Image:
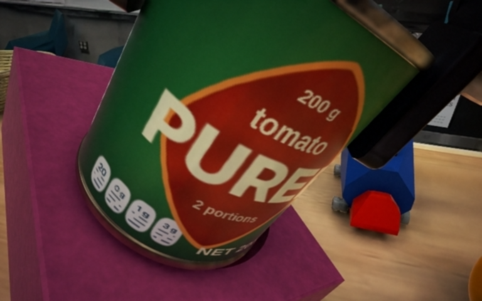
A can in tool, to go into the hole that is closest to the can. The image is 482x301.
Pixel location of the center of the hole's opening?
[189, 183]
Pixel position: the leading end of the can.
[178, 182]
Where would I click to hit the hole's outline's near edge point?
[150, 253]
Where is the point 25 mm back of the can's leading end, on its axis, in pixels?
[213, 130]
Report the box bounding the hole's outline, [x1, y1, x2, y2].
[88, 123, 269, 269]
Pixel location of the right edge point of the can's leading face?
[256, 231]
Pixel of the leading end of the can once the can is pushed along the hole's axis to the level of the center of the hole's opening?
[175, 187]
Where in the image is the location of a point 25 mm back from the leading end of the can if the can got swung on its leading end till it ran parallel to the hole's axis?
[209, 128]
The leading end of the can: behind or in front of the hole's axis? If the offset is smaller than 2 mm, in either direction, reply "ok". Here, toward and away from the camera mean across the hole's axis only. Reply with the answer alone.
in front
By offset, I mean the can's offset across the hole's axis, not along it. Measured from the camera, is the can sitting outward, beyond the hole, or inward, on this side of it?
Inward
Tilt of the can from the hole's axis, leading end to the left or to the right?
left
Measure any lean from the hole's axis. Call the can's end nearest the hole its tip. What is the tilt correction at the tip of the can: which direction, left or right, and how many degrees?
Right, 3°
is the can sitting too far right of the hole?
no
